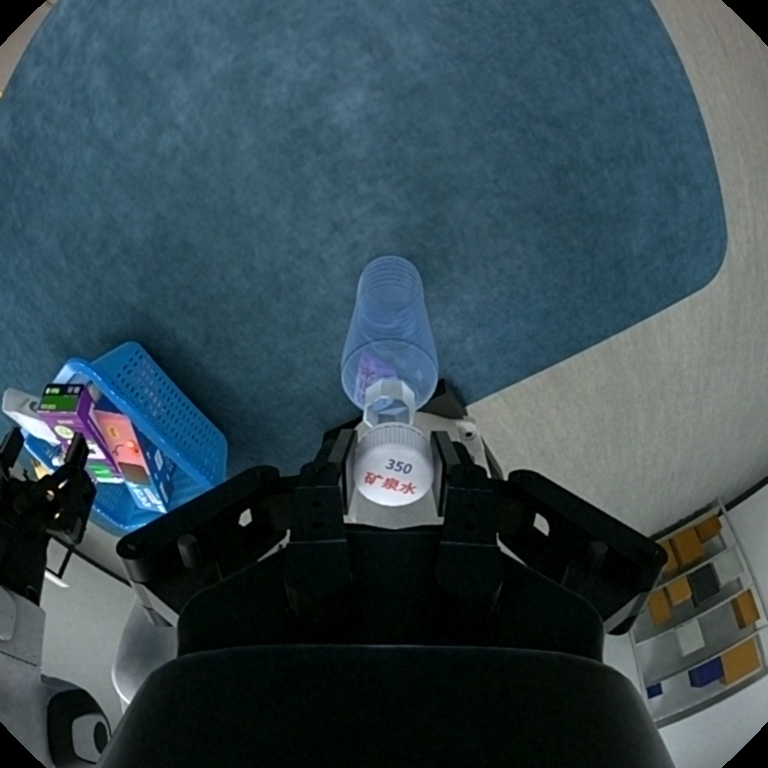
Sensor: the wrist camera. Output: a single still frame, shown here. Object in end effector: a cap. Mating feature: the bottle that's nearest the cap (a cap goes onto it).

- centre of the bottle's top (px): x=389, y=415
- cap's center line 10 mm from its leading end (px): x=393, y=467
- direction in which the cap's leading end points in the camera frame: [0.03, -0.42, 0.91]
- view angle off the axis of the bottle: 44°
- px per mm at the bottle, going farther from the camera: 1.4
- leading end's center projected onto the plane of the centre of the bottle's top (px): x=393, y=408
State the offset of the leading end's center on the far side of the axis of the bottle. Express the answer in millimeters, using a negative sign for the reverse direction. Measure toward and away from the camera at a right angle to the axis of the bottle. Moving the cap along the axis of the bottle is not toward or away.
-5.2
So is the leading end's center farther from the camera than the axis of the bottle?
no
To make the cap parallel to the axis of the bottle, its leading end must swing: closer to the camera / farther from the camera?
closer
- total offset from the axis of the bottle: 5.7 mm
